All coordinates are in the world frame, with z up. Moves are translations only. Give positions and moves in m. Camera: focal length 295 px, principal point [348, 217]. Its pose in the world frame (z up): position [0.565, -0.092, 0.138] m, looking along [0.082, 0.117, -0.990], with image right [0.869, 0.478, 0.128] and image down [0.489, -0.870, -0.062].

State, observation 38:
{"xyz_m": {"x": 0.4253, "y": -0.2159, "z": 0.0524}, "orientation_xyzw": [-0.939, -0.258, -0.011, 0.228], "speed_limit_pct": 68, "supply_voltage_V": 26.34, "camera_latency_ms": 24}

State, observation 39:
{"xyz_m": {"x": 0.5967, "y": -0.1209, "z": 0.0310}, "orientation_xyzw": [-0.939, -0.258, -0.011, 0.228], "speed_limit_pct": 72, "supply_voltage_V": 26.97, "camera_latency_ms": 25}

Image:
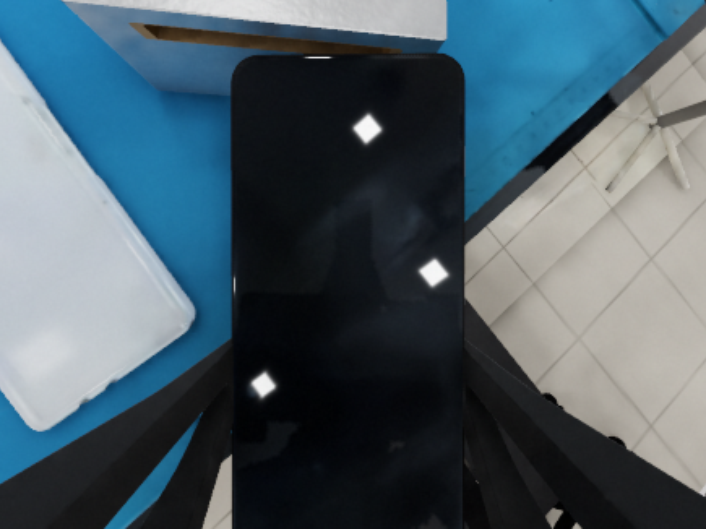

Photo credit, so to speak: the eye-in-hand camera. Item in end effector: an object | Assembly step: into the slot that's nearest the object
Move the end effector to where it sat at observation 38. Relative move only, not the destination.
{"x": -0.1714, "y": -0.0950, "z": 0.0214}

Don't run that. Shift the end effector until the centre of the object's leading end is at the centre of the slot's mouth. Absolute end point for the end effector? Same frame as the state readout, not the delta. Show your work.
Now at {"x": 0.5967, "y": -0.1209, "z": 0.0310}
Move by {"x": -0.0231, "y": -0.0081, "z": -0.0031}
x: 0.5967 - 0.0231 = 0.5736
y: -0.1209 - 0.0081 = -0.1290
z: 0.0310 - 0.0031 = 0.0279
Final answer: {"x": 0.5736, "y": -0.1290, "z": 0.0279}

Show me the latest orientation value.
[-0.939, -0.258, -0.011, 0.228]

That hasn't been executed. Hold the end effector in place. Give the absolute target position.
{"x": 0.5967, "y": -0.1209, "z": 0.0310}
